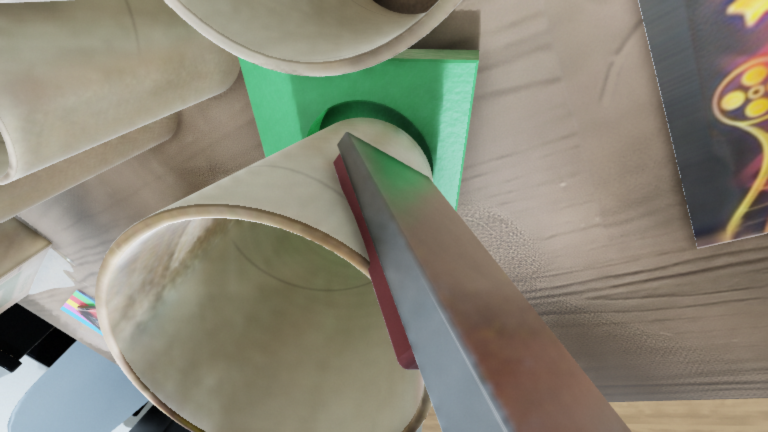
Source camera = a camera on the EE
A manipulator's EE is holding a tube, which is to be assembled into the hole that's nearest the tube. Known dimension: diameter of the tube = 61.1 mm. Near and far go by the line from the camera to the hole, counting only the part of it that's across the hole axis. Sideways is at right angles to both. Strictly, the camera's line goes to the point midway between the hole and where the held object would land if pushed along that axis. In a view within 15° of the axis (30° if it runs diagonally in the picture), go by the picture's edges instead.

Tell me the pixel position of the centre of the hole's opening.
(366, 168)
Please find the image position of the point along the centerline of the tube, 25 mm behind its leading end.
(352, 208)
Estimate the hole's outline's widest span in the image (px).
135 px
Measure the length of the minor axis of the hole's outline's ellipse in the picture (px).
113 px
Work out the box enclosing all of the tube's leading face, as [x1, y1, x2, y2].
[300, 117, 432, 245]
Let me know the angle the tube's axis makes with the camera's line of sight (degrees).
22°
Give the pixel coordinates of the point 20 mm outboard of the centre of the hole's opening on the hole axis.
(353, 190)
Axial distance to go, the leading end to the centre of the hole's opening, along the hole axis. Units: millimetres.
8.6 mm
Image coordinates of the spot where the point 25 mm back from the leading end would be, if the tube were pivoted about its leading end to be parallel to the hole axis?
(346, 220)
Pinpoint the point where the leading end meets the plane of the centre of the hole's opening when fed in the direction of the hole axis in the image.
(370, 178)
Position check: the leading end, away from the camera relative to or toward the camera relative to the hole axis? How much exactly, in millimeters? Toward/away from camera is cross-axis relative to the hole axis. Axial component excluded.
Away, 3.8 mm
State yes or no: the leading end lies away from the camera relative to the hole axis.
Yes
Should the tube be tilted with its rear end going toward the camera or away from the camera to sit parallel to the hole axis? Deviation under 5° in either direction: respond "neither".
Away
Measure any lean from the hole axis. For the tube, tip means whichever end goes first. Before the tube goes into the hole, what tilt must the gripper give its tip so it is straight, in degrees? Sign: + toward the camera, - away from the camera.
+14°
